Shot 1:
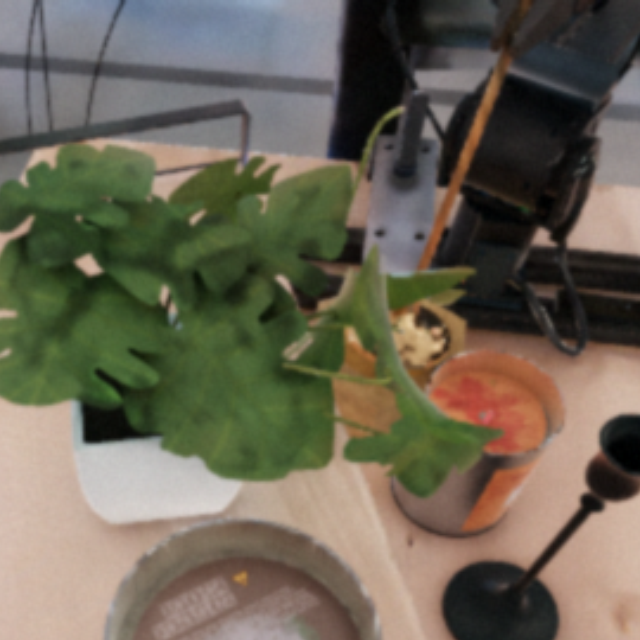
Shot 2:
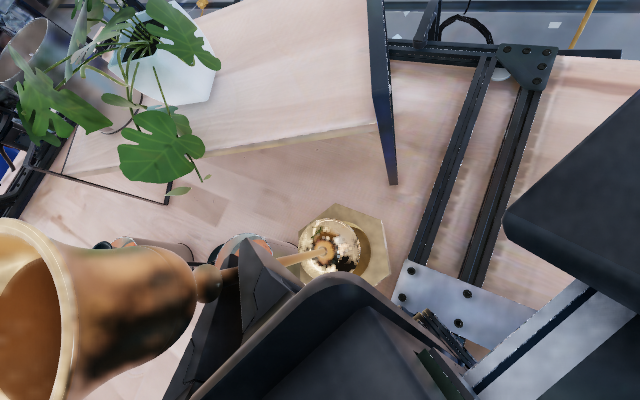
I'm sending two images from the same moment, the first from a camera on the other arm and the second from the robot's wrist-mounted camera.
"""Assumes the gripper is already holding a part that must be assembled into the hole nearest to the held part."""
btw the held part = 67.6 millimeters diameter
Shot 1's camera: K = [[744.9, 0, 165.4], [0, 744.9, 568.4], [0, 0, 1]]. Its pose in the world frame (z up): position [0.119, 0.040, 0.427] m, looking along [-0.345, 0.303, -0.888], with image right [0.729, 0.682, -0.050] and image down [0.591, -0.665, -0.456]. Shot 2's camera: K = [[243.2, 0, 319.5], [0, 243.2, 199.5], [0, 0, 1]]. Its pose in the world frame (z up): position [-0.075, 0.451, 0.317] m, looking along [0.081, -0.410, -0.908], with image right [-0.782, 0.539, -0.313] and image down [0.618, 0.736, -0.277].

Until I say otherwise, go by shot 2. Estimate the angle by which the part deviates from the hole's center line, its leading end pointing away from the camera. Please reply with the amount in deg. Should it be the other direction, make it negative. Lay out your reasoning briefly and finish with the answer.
Leading end at (328, 249)
50 mm back along its center line: (318, 252)
If it were straight, that would be at (313, 244)
The difference has a component of 7.2 px towards the camera
At about 1.06 px/mm, that's 7.2 / 1.06 = 6.8 mm
Its tail end leans asin(6.8 / 50) = 8° that way, so its leading end points away from the camera
Final answer: +8
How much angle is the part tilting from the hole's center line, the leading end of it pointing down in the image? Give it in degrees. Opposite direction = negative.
-6
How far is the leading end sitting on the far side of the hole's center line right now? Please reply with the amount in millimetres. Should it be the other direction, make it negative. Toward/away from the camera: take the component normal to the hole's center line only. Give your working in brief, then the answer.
Shot 2: leading end at (328, 249), hole at (339, 251)
Shot 1: leading end at (396, 334), hole at (387, 341)
Let g be the gap along the axis, d the offset away from shot 2's camera, and s the offset downward in shot 2
s ≈ 2.5 mm
In shot 2 it looks 11.9 mm out along the axis: 0.25 g + 0.97 d - 0.02 s = 11.9
In shot 1 it looks 5.0 mm out along the axis: 0.71 g - 0.69 d + 0.15 s = 5.0
Solving: g = 14.8 mm, d = 8.5 mm
Final answer: +8.5
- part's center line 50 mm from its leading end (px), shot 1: (423, 265)
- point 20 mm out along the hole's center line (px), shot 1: (393, 318)
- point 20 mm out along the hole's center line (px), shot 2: (335, 249)
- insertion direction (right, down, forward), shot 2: [0.31, 0.28, 0.91]
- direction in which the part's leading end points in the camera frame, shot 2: [0.22, 0.15, 0.96]
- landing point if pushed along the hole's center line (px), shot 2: (332, 250)
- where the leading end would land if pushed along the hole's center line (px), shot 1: (391, 351)
